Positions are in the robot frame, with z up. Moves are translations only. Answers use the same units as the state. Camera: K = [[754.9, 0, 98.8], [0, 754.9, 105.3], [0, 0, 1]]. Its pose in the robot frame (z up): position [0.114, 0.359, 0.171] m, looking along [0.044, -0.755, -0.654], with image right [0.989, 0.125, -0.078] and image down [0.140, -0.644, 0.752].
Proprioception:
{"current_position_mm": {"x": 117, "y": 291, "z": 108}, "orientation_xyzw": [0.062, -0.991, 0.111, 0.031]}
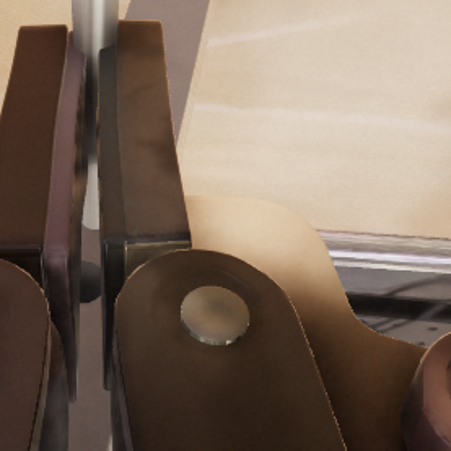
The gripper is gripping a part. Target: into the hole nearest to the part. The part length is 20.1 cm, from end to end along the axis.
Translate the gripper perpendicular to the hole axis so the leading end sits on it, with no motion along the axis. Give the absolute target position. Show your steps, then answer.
Now at {"x": 117, "y": 291, "z": 108}
Move by {"x": -3, "y": 0, "z": 0}
x: 117 - 3 = 114
y: 291 + 0 = 291
z: 108 + 0 = 108
Final answer: {"x": 114, "y": 291, "z": 108}
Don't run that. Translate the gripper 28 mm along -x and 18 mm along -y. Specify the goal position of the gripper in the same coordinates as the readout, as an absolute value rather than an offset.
{"x": 89, "y": 273, "z": 108}
